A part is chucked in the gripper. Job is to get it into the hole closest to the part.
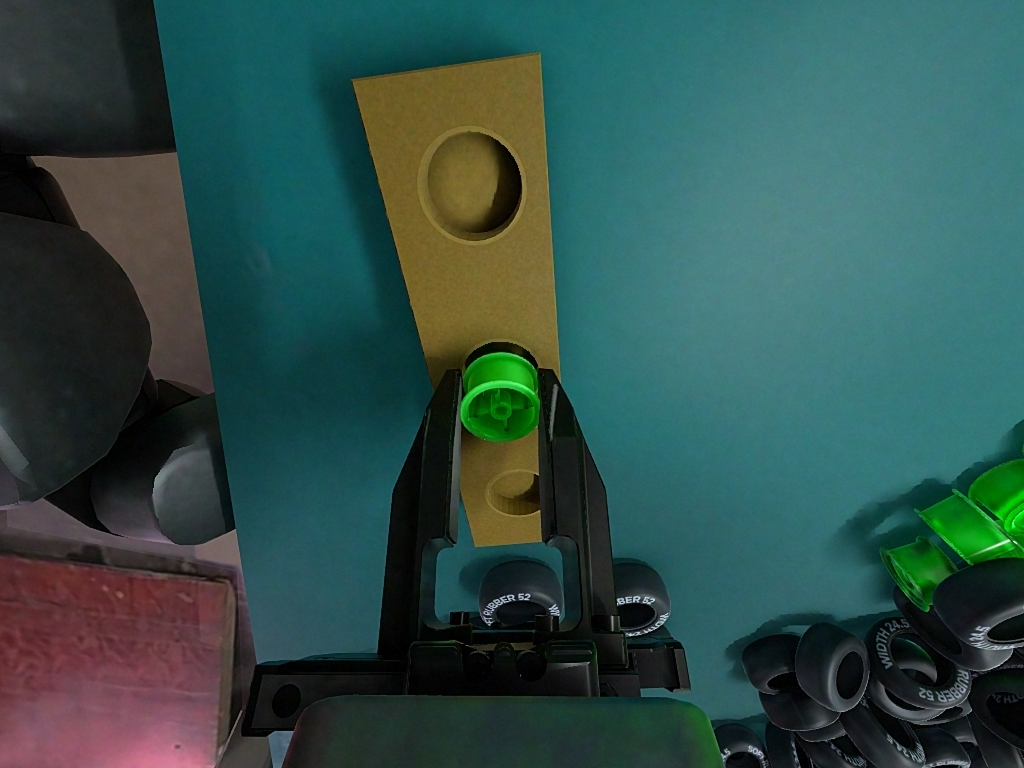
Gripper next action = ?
Swing the part's rear end 5.5° towards the camera, pivoting on its leading end. Shift the part 2 mm towards the camera. Then slide it straight in.
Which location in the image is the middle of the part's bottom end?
(501,382)
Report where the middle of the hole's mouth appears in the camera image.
(501,376)
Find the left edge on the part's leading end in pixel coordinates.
(463,382)
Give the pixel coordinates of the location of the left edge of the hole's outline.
(462,375)
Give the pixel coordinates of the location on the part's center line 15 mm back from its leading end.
(501,411)
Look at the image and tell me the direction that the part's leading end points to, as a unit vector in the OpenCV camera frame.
[-0.02, -0.62, 0.78]
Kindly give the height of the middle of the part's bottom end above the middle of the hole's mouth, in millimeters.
1 mm
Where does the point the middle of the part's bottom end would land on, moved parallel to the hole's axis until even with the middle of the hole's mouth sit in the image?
(501,380)
